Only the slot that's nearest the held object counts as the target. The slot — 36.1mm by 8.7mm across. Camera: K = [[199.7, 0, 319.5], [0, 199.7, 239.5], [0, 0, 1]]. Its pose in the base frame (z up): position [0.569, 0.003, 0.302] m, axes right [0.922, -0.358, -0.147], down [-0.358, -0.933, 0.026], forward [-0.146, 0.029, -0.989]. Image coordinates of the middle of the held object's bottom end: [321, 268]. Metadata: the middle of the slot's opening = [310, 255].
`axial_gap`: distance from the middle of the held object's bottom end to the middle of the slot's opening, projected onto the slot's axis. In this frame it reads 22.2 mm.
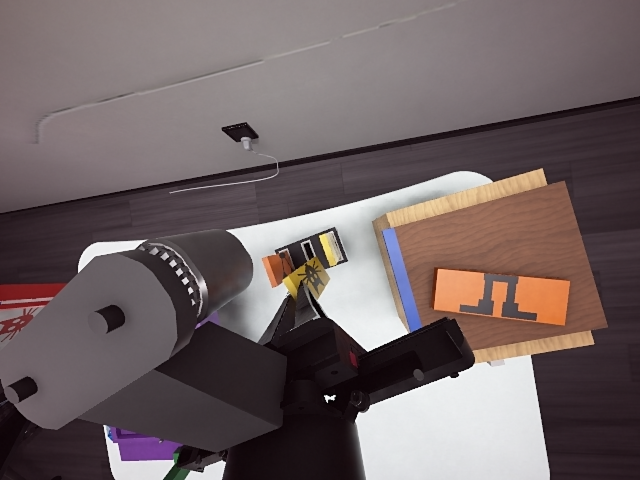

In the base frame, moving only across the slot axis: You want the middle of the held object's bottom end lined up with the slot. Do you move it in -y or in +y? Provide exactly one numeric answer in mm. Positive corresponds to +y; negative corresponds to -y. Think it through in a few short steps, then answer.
Move right ≈ -18.4 mm, along [0.93, -0.36, 0.00]
Move down in the image ≈ -14.0 mm, along [-0.36, -0.93, 0.00]
y: -18.4 × -0.36 + -14.0 × -0.93 = 19.6 mm
=> +19.6
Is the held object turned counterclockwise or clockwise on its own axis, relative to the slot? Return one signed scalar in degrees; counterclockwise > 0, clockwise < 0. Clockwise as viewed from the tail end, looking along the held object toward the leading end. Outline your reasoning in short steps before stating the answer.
Across its leading end, its midline runs from [314, 257] to [328, 280]
Matched to the slot, that would run from [316, 256] to [326, 281]
So it's rolled about 11° counterclockwise
=> +11
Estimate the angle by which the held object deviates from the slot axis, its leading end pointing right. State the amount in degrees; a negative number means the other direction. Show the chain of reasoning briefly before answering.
Leading end at [321, 268]
50 mm back along its center line: [310, 280]
If it were straight, that would be at [314, 276]
The difference has a component of 4.0 px left
At about 0.97 px/mm, that's 4.0 / 0.97 = 4.1 mm
Its tail end leans asin(4.1 / 50) = 5° that way, so its leading end points right
=> +5
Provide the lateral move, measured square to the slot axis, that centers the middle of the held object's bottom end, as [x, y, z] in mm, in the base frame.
[-12.1, 19.7, 0.0]
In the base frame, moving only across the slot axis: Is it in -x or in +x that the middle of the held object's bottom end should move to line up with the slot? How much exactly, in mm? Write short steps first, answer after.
Move right ≈ -18.4 mm, along [0.93, -0.36, 0.00]
Move down in the image ≈ -14.0 mm, along [-0.36, -0.93, 0.00]
x: -18.4 × 0.93 + -14.0 × -0.36 = -12.1 mm
=> 12.1 mm -x
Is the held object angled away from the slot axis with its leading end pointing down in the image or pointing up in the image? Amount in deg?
4 degrees up
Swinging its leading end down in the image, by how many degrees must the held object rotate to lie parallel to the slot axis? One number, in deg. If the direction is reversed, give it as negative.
+4
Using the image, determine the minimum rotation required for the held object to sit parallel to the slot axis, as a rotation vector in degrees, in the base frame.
[-2, 6, 0]
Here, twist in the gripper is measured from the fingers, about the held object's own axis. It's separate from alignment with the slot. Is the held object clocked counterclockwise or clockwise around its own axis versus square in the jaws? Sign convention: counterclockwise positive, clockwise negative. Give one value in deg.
0
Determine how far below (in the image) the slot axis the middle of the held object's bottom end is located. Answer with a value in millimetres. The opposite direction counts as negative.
+14.0
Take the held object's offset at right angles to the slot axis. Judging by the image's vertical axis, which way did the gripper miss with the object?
Down
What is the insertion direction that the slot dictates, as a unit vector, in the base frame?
[0.00, 0.00, -1.00]
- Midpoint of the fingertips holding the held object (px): [301, 287]
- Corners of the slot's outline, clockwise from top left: [302, 244], [308, 241], [318, 267], [311, 269]
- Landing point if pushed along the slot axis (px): [323, 265]
